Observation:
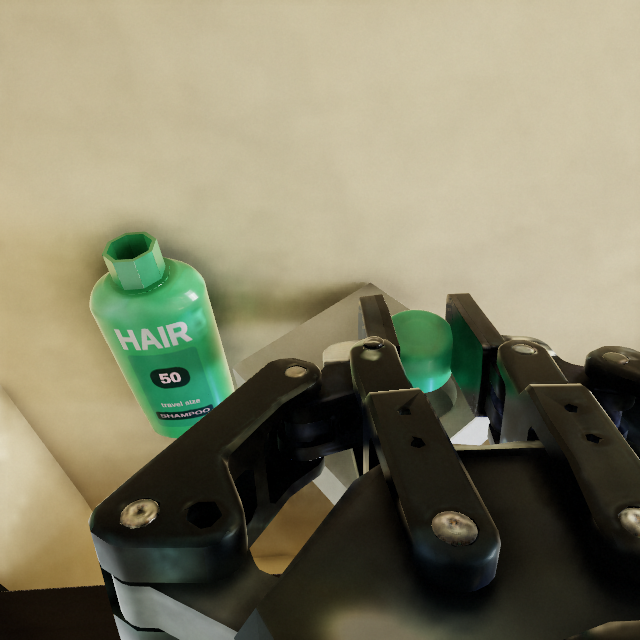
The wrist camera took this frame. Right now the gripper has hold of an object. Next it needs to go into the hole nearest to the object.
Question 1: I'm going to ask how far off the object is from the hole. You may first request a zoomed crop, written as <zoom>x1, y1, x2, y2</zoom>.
<zoom>350, 290, 490, 430</zoom>
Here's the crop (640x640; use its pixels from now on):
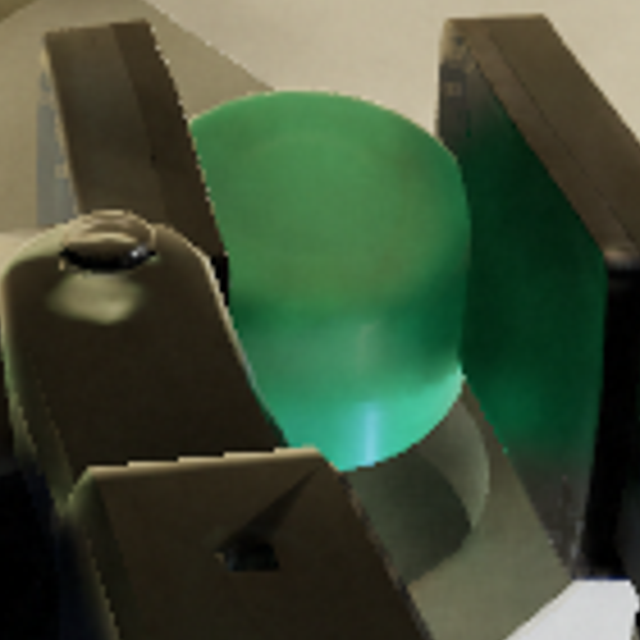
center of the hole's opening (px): [314, 459]
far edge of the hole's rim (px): [323, 331]
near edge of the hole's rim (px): [303, 599]
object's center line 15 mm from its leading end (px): [305, 195]
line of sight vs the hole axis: 39 deg

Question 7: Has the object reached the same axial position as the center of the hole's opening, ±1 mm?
no
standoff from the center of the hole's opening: 6.9 mm
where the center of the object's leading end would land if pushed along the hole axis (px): [290, 409]
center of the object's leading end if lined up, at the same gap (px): [319, 396]

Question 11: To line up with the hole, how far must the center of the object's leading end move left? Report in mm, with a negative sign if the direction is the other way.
-1.9

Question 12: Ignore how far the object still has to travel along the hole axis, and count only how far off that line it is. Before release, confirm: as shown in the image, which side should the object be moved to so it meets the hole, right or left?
Right

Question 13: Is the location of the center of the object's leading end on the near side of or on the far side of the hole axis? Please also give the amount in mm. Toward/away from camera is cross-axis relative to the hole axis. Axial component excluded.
far side, 4.3 mm

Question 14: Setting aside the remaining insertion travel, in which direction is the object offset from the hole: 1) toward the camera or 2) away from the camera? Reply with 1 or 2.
2
